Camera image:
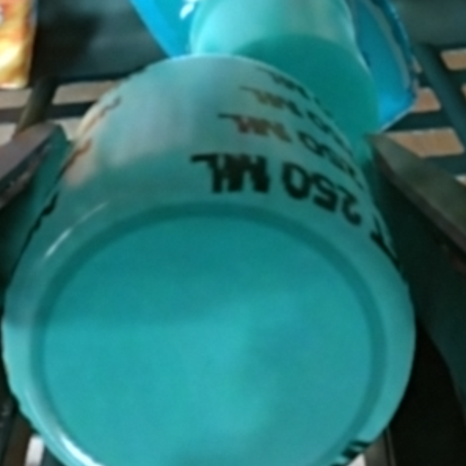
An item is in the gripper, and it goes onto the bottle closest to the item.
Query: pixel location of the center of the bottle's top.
(288,124)
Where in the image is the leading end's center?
(210,189)
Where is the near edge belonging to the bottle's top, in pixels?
(283,38)
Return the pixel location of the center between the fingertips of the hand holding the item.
(210,186)
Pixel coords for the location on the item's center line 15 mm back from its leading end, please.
(209,262)
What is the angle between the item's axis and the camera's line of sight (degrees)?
26
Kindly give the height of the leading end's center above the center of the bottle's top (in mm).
10.8
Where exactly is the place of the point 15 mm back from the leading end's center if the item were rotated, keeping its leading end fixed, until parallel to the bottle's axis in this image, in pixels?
(208,283)
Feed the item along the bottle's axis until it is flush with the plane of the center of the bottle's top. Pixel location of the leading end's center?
(211,141)
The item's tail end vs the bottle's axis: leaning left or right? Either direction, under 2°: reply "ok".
ok
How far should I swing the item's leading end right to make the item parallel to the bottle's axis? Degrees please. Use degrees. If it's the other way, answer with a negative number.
1
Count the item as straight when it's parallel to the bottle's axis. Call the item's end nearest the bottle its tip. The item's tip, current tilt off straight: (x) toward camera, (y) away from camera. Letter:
y
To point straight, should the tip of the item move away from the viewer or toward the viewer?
toward
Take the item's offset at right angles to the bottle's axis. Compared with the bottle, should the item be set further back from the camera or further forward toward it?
Further forward
